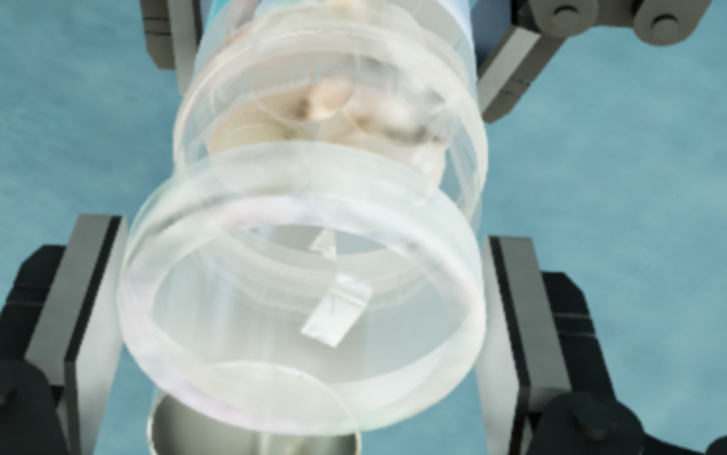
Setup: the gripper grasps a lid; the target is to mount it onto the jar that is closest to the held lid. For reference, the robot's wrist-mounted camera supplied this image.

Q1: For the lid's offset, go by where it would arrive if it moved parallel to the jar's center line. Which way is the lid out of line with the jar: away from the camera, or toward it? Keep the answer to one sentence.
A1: It is out of line away from the camera.
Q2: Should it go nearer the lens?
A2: Yes
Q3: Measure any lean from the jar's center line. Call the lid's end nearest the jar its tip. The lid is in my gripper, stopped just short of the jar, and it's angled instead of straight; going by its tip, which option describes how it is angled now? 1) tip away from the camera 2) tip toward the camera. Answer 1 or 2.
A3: 2
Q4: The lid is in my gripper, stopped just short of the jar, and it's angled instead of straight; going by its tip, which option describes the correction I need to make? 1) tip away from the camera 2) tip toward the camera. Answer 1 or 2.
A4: 1
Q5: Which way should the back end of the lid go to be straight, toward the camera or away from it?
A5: Toward the camera, by 8°.
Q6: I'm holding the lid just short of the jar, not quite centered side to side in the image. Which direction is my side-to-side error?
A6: Leftward.
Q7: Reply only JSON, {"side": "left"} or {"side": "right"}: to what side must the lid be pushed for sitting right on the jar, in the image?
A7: {"side": "right"}
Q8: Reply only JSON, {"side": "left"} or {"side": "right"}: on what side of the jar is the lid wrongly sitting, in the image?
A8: {"side": "left"}
